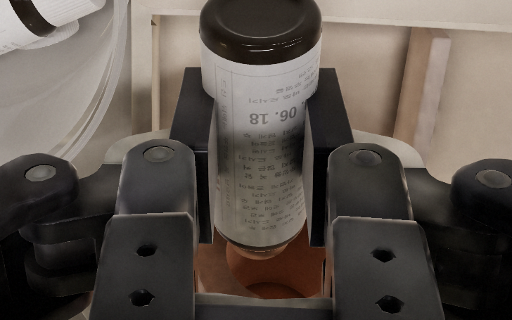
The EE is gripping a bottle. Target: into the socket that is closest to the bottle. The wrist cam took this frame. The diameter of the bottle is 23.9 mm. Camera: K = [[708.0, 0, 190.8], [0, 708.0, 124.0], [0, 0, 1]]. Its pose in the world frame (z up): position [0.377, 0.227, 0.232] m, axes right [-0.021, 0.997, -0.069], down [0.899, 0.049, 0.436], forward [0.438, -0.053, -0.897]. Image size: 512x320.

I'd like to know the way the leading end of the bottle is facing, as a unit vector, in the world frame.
[0.95, 0.06, -0.31]
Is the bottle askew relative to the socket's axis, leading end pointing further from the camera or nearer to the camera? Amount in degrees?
Further, 0.7 deg
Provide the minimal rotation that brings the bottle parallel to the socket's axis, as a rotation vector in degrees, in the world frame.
[-1, 0, -3]
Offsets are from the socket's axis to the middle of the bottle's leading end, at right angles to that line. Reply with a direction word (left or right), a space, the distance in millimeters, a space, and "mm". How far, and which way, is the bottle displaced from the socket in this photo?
left 6 mm
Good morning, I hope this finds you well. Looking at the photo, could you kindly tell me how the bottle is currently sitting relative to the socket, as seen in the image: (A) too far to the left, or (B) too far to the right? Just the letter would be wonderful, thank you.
A
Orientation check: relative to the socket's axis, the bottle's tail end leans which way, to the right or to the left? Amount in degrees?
Left, 3.3 deg
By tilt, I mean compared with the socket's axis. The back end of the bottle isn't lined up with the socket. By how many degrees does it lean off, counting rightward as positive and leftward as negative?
-3.3°
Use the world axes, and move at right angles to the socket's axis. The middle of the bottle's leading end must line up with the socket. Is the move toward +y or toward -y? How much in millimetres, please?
+y, 6 mm
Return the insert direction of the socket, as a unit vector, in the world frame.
[0.95, 0.00, -0.31]
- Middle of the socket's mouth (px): [281, 253]
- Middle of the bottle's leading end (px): [258, 234]
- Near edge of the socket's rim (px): [275, 300]
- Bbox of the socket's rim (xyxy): [226, 210, 336, 301]
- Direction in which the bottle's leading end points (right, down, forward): [0.06, 0.72, 0.69]
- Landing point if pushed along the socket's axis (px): [256, 251]
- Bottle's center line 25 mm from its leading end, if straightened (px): [265, 168]
